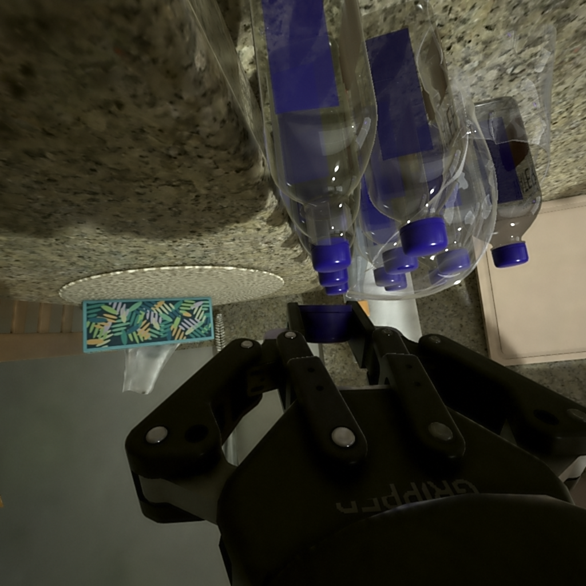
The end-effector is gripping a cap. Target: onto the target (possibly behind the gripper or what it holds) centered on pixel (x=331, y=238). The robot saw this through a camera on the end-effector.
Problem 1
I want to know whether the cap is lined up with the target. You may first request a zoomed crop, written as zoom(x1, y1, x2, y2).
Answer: zoom(250, 220, 420, 390)
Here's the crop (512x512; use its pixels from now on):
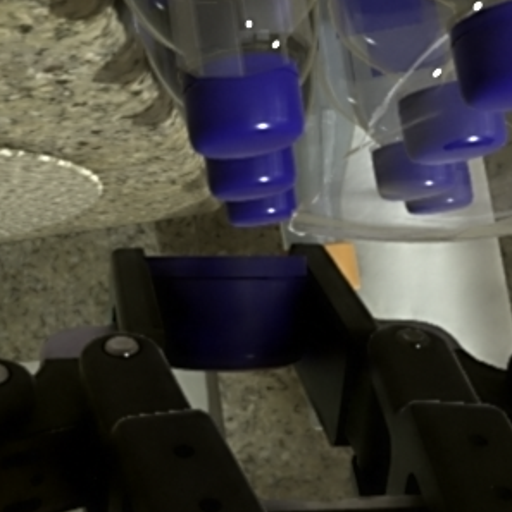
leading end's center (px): [222, 255]
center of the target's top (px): [244, 56]
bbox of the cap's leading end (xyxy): [140, 255, 307, 256]
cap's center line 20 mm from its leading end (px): [223, 363]
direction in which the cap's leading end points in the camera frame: [0.00, -1.00, 0.04]
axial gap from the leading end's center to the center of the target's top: 36.9 mm
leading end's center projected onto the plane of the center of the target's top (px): [196, 67]
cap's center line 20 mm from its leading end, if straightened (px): [237, 363]
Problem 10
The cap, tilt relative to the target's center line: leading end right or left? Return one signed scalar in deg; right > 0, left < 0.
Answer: 7
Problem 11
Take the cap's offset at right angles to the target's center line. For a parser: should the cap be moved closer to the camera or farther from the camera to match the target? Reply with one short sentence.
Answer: It should be moved closer to the camera.
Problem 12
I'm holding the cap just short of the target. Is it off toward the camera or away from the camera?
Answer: It's off away from the camera.
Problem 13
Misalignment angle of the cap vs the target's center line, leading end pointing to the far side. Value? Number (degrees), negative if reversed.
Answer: -5
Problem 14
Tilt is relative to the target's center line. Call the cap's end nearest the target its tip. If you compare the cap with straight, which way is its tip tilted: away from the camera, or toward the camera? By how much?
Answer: Toward the camera, 5 degrees
